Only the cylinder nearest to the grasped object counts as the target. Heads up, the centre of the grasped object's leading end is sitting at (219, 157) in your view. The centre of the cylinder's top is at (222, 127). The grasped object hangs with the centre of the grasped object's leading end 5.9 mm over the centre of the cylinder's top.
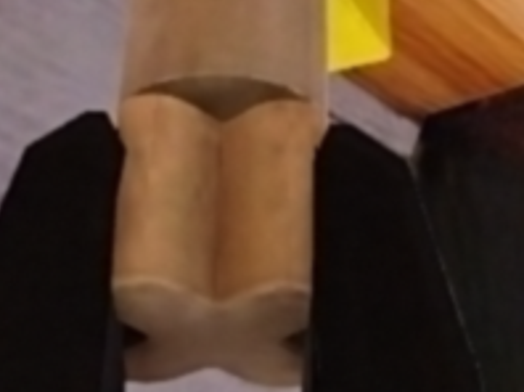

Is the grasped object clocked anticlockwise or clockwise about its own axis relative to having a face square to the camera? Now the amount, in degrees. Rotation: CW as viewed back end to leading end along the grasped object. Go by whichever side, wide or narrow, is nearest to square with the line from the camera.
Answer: 0°
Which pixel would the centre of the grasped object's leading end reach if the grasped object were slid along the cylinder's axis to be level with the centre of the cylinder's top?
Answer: (222, 116)
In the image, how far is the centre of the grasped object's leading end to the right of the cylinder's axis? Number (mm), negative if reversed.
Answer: 0
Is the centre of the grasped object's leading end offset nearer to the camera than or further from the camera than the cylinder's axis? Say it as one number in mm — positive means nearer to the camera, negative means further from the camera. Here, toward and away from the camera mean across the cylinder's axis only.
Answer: 3
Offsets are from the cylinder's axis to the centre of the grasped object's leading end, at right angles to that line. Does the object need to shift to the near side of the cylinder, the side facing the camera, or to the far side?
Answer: far
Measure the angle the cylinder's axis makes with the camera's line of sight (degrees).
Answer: 63°
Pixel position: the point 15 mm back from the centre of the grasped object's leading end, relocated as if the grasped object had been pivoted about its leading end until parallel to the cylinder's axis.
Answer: (213, 269)
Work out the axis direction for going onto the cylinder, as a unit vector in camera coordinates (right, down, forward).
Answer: [0.03, -0.83, 0.56]
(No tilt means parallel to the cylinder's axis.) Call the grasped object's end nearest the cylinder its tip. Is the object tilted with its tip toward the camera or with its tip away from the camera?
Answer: It's tilted 8° with its tip away from the camera.
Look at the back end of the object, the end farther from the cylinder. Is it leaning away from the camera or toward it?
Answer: Toward it
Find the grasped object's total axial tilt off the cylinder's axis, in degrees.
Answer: 8°
